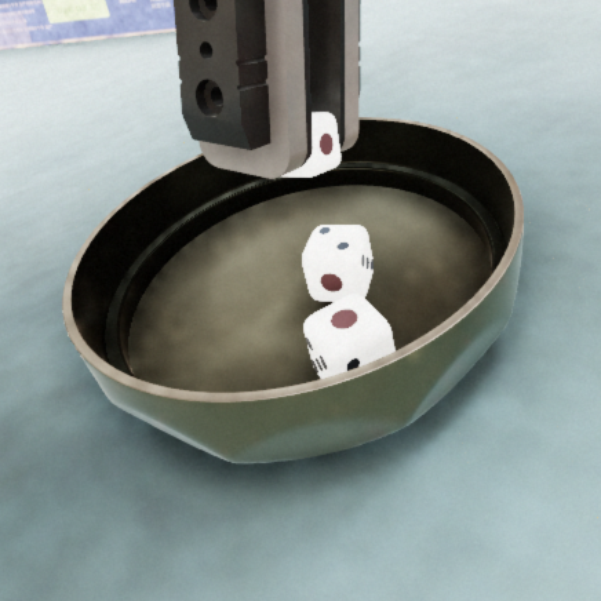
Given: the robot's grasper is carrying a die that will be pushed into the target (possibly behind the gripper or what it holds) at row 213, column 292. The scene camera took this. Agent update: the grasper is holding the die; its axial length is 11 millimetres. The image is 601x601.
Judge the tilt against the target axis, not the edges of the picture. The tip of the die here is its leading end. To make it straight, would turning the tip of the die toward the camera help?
No

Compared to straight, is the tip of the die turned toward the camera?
Yes

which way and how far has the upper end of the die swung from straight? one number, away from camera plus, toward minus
+15.9°

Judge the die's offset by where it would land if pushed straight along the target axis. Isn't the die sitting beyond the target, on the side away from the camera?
Yes

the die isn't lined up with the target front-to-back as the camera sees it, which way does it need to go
forward, toward the camera

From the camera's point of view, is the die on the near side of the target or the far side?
The far side.

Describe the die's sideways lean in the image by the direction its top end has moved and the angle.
Right, 5.0°

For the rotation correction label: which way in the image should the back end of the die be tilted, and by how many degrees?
Left, 5.0°

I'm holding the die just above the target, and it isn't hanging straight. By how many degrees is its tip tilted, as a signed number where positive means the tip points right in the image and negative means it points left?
-5.0°

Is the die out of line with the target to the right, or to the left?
right

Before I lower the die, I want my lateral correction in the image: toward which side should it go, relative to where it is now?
The left.
